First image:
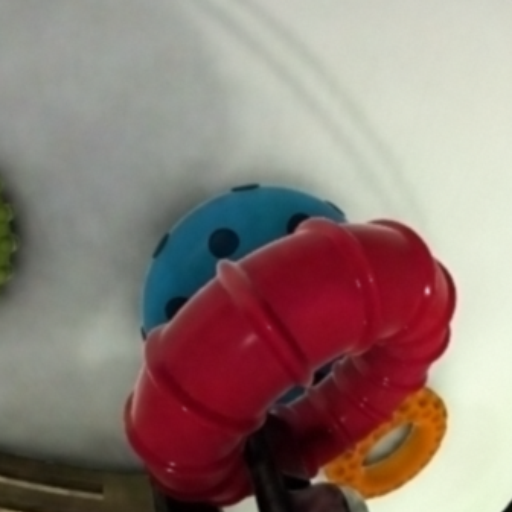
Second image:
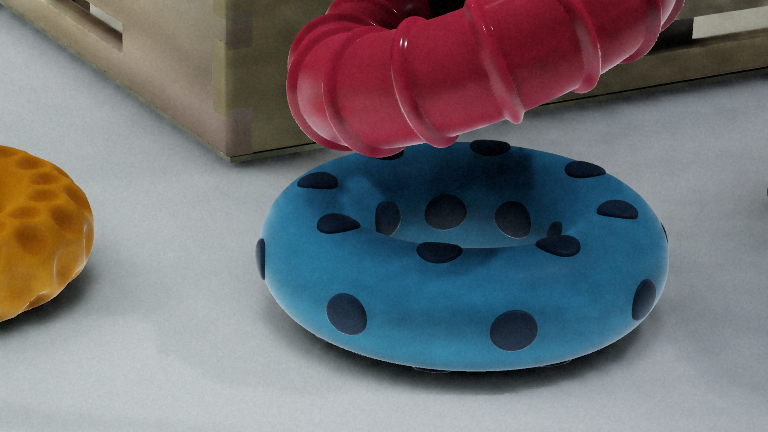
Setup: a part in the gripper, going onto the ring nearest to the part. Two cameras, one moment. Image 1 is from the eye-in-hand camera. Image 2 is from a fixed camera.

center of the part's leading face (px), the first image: (280, 349)
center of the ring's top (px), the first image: (277, 323)
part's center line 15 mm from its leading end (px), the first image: (308, 386)
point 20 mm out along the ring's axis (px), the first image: (297, 348)
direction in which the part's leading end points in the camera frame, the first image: [-0.44, -0.61, 0.66]
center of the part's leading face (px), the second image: (505, 84)
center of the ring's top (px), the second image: (467, 191)
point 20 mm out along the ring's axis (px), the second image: (470, 111)
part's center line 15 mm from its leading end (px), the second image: (482, 25)
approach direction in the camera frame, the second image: [-0.02, 0.93, 0.36]
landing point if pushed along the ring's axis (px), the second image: (501, 188)
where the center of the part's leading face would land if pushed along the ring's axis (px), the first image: (256, 315)

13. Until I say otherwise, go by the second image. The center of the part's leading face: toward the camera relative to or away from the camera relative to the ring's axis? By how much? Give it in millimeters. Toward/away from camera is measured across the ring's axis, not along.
3 mm away

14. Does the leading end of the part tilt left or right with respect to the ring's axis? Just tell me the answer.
right

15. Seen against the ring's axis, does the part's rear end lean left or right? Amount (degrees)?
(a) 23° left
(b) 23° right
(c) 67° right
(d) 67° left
a

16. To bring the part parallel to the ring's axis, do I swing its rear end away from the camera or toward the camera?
toward

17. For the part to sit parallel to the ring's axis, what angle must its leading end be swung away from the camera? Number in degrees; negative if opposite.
3

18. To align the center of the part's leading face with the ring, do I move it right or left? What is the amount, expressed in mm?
8 mm left

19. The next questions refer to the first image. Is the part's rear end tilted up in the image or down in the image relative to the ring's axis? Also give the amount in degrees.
19° down
